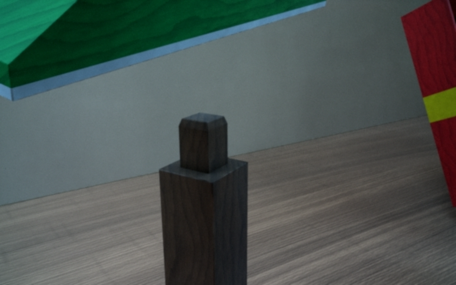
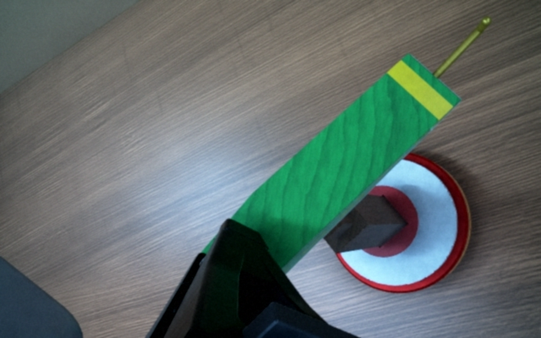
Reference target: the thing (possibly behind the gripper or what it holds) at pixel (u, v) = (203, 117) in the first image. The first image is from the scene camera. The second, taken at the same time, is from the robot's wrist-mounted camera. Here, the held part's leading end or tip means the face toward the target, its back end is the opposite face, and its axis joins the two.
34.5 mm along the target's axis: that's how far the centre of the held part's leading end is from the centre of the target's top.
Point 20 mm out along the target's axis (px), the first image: (201, 65)
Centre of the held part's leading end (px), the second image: (297, 221)
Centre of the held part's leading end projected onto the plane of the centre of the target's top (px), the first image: (207, 116)
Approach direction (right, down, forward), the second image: [0.49, 0.10, 0.86]
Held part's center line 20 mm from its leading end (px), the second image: (280, 232)

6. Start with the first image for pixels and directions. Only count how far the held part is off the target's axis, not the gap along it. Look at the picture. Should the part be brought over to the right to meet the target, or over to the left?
left
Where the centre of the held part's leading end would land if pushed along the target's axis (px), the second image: (326, 221)

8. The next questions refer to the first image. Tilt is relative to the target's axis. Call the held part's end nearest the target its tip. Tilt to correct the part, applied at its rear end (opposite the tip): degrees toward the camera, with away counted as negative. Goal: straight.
-12°
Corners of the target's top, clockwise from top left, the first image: (180, 118), (199, 112), (225, 115), (206, 122)
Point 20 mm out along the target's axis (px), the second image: (307, 221)
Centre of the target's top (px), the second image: (323, 221)
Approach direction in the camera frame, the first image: [0.00, 0.96, 0.30]

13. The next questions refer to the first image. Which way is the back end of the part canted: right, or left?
It's canted right.

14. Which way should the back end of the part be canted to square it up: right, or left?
It should be canted left.
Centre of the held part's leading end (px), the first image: (205, 25)
